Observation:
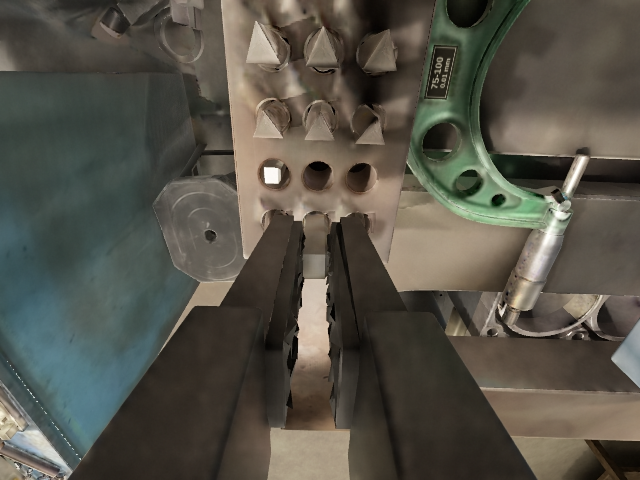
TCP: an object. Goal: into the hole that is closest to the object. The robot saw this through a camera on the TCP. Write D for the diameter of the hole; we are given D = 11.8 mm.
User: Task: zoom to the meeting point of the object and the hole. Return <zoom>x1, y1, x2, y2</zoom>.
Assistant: <zoom>220, 140, 390, 310</zoom>
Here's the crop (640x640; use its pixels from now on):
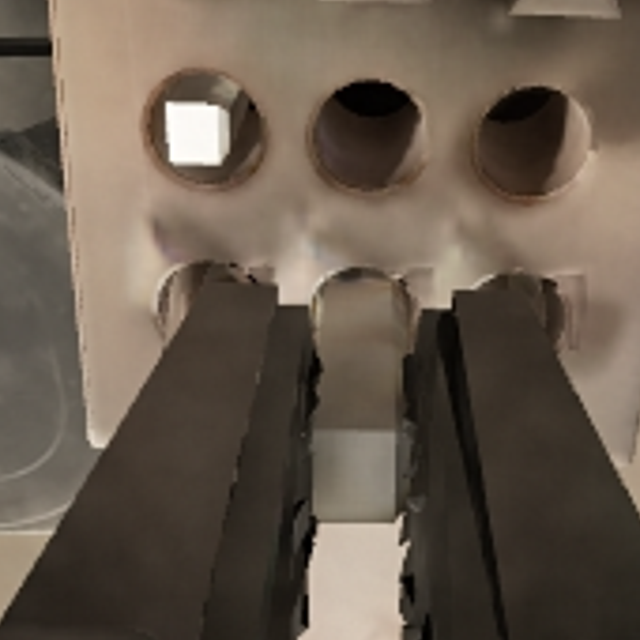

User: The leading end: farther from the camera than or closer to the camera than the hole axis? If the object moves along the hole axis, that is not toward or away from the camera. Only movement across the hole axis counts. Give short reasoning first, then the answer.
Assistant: Leading end at (365, 313), hole at (369, 139)
Gap along the axis ≈ 33.2 mm
Pushed straight in, it lands at (370, 175)
Its miss has a component of 36.8 px farther from the camera
Scale that way ≈ 9.37 px/mm
Offset = 36.8 / 9.37 = 3.9 mm
Answer: farther

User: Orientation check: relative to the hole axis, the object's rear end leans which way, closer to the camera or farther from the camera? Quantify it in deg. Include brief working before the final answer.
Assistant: If it were straight, the object would be seen about 26° from end-on
It's seen about 21° from end-on
Its rear end leans 26 - 21 = 5° closer to the camera, so its leading end points farther from the camera
Answer: 5° closer

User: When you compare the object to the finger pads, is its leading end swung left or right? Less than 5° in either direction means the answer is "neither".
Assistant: neither

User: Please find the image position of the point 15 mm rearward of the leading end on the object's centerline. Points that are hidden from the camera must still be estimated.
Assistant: (362, 392)

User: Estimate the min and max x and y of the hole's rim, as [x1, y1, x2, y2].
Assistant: [311, 80, 427, 194]

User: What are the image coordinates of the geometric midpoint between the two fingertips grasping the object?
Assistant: (360, 410)

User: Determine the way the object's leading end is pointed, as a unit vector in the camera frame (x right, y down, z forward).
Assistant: [0.00, -0.40, 0.91]
